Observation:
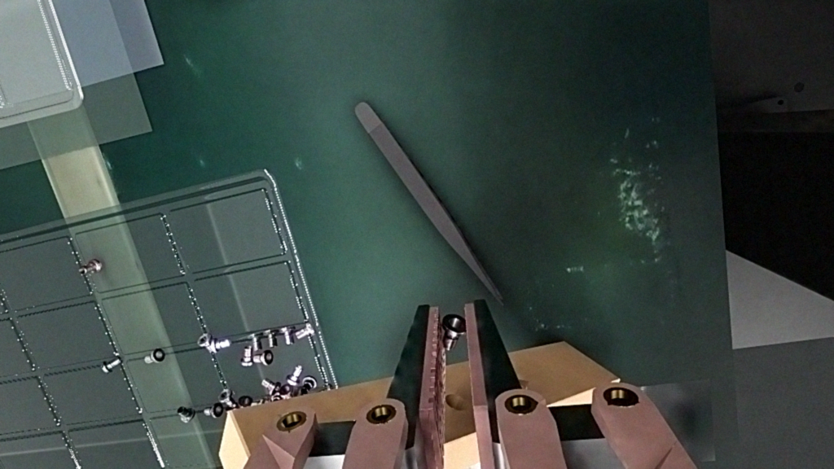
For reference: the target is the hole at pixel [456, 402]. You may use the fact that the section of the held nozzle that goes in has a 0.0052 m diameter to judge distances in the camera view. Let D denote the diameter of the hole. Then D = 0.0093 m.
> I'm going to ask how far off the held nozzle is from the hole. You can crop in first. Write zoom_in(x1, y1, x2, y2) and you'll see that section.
zoom_in(310, 299, 480, 469)
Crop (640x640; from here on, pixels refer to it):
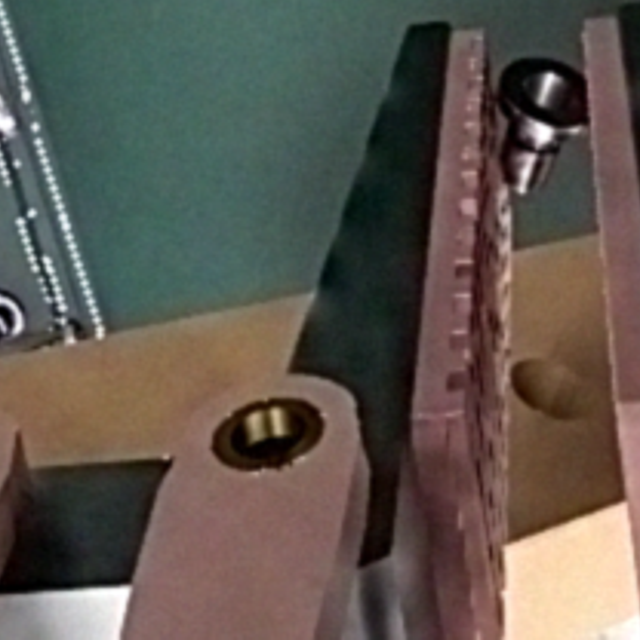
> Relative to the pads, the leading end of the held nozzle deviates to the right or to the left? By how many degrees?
left, 22°
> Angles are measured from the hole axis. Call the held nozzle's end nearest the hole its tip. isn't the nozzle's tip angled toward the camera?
no
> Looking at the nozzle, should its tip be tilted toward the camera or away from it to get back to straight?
toward
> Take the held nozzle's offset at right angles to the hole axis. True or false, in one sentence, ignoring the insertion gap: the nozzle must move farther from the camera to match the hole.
True, it must move farther from the camera.
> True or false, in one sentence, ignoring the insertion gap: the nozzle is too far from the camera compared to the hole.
False, it is not too far from the camera.
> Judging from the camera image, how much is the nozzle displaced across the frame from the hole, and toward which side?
10.0 mm toward the left
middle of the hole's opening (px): (551, 389)
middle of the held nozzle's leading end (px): (520, 173)
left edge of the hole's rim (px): (509, 370)
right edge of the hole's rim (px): (594, 408)
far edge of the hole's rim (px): (559, 364)
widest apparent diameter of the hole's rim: 92 px
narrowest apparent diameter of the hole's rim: 51 px
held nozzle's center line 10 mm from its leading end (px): (549, 93)
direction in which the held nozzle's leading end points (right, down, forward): [-0.22, 0.84, 0.50]
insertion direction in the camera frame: [-0.29, 0.92, 0.26]
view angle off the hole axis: 57°
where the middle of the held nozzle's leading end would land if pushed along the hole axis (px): (428, 426)
